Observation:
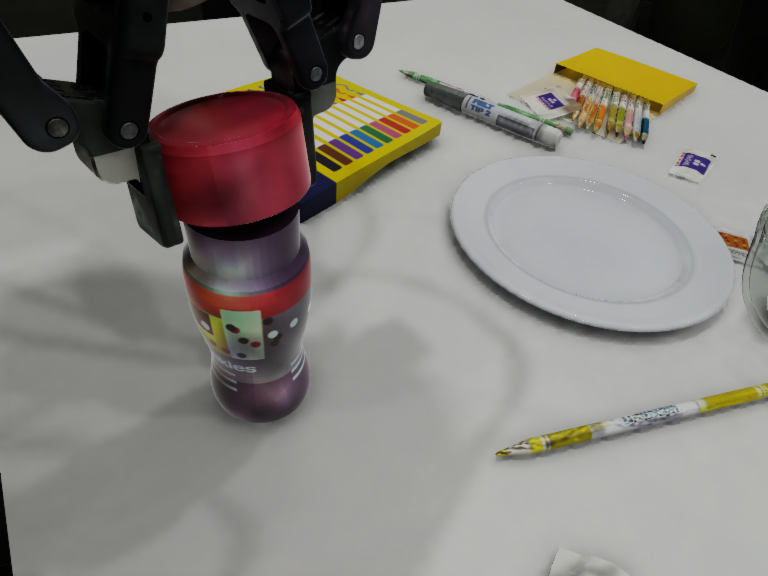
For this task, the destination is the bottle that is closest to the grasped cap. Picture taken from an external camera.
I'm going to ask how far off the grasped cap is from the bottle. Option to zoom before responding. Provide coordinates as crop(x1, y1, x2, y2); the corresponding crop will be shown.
crop(150, 40, 350, 240)
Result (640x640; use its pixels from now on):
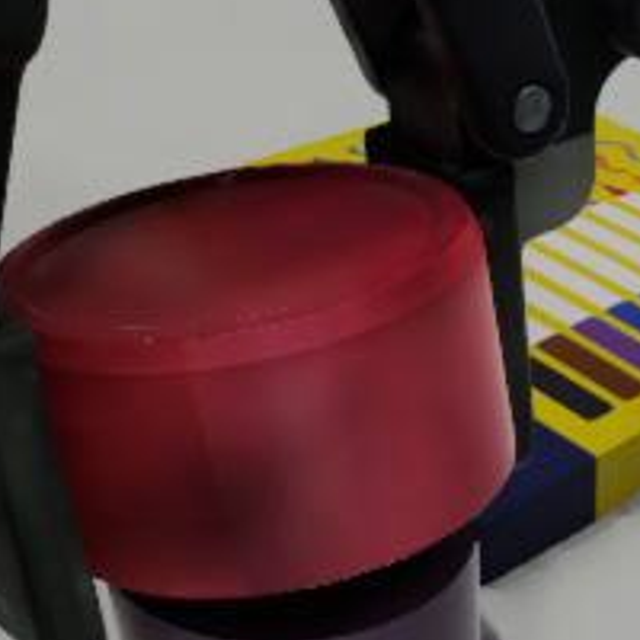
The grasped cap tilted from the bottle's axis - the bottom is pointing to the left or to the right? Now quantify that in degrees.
7 degrees right
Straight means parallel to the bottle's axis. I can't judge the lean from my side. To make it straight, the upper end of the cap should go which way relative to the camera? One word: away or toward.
toward
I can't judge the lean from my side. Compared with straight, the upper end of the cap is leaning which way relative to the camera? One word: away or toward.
away
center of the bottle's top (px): (293, 524)
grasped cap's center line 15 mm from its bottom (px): (258, 351)
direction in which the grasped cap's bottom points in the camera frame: [0.07, 0.79, 0.60]
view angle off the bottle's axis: 55 degrees
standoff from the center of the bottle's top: 5.7 mm
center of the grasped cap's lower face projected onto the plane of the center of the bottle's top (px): (295, 521)
